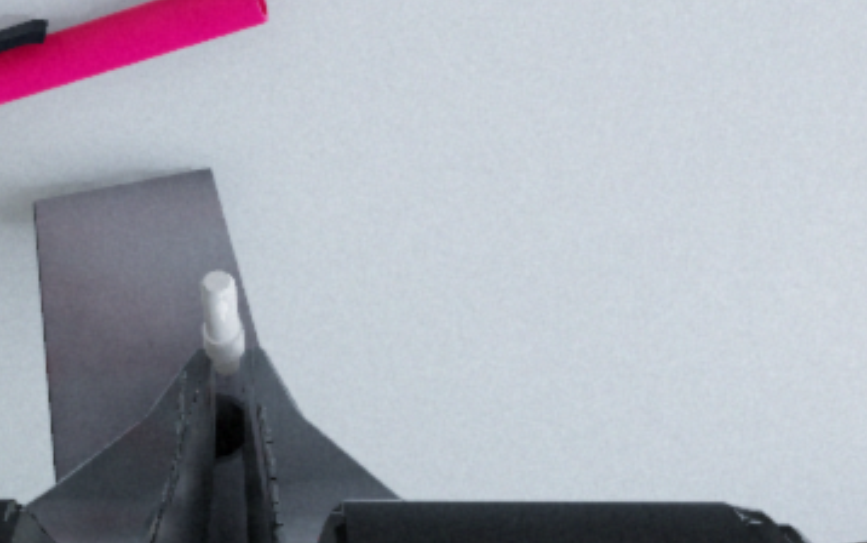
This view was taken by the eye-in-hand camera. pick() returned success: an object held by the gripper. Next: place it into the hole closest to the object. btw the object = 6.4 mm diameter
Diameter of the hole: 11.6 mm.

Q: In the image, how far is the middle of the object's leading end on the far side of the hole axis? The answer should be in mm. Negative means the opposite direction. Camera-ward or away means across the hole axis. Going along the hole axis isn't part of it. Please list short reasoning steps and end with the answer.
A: Leading end at (226, 363), hole at (215, 427)
Gap along the axis ≈ 15.7 mm
Pushed straight in, it lands at (232, 412)
Its miss has a component of 12.6 px away from the camera
Scale that way ≈ 4.96 px/mm
Offset = 12.6 / 4.96 = 2.5 mm
Answer: 2.5
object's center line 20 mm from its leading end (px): (218, 289)
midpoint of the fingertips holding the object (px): (226, 340)
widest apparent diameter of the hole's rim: 66 px
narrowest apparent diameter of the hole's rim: 58 px
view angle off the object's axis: 33 deg
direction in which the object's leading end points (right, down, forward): [0.05, 0.65, 0.76]
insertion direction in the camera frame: [0.05, 0.66, 0.75]
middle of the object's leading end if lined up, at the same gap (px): (208, 379)
